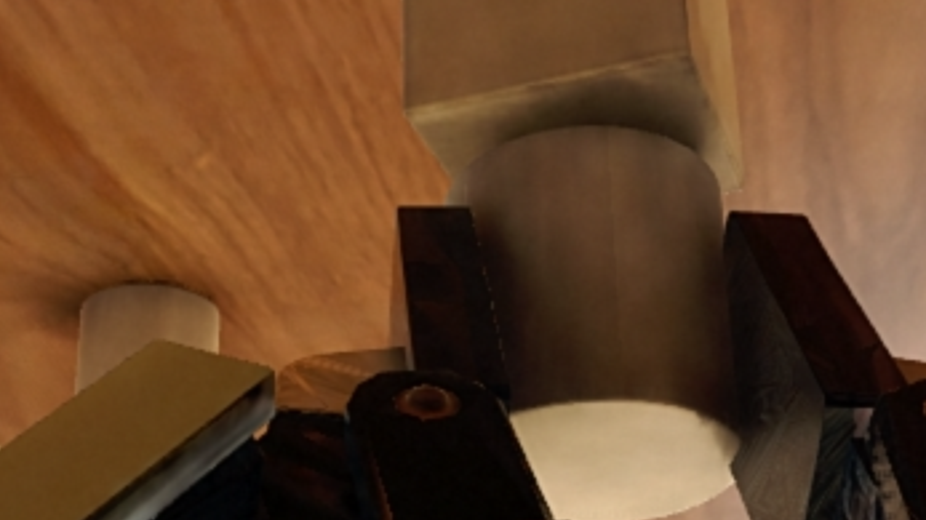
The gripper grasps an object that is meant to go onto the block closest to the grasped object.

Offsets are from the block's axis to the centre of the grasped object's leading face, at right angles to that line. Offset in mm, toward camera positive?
-3.8 mm

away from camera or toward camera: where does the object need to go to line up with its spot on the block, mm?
toward camera, 3.8 mm

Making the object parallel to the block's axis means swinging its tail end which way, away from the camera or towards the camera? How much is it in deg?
Away, 6°
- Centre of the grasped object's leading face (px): (581, 204)
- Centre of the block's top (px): (580, 155)
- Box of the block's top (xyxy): [398, 53, 749, 238]
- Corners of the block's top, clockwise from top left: (398, 114), (691, 53), (749, 192), (489, 238)
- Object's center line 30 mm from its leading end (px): (597, 466)
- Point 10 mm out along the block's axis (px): (586, 242)
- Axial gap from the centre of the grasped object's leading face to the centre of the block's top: 3.7 mm
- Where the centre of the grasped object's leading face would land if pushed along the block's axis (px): (579, 173)
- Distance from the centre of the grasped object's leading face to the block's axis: 3.8 mm
